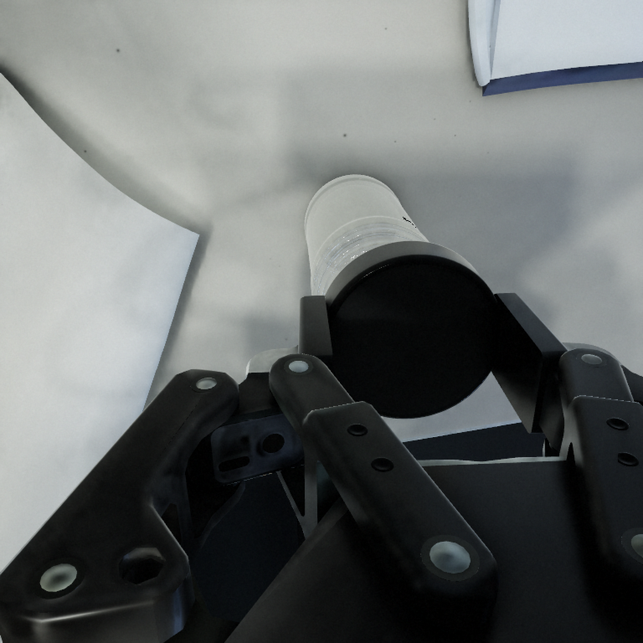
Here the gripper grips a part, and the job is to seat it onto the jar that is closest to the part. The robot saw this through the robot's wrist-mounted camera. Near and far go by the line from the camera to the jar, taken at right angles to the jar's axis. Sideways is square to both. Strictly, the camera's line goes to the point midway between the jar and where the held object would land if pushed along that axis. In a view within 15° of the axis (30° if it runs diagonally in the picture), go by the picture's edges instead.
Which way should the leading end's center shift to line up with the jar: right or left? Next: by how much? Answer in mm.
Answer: left, 3.5 mm
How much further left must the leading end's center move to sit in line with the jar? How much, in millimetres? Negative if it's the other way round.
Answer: +3.5
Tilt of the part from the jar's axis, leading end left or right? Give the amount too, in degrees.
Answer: right, 0.5°
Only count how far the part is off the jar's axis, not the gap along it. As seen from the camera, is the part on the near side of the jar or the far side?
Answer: near
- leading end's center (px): [404, 323]
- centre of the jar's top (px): [384, 305]
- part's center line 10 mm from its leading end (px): [410, 338]
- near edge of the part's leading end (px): [374, 247]
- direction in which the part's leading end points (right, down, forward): [-0.05, -0.42, 0.91]
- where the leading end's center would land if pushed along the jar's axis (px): [388, 286]
